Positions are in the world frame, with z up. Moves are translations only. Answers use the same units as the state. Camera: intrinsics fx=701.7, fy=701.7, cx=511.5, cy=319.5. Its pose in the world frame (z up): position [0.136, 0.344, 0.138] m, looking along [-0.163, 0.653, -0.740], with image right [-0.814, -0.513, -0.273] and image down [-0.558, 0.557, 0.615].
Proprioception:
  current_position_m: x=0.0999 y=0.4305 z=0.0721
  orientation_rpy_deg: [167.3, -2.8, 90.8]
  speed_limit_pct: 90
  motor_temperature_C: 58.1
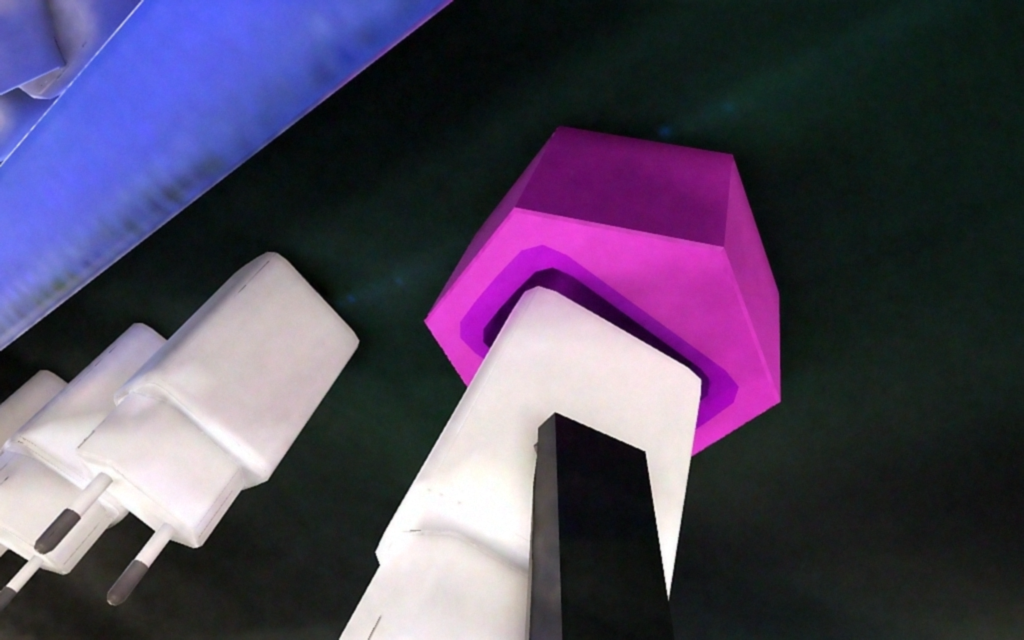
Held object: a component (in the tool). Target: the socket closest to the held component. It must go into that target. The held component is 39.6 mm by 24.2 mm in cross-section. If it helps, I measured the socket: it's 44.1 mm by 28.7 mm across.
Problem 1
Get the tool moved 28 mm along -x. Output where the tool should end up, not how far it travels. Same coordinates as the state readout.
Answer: x=0.0719 y=0.4305 z=0.0721

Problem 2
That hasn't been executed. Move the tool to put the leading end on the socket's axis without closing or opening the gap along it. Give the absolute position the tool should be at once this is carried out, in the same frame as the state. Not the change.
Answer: x=0.0994 y=0.4325 z=0.0721
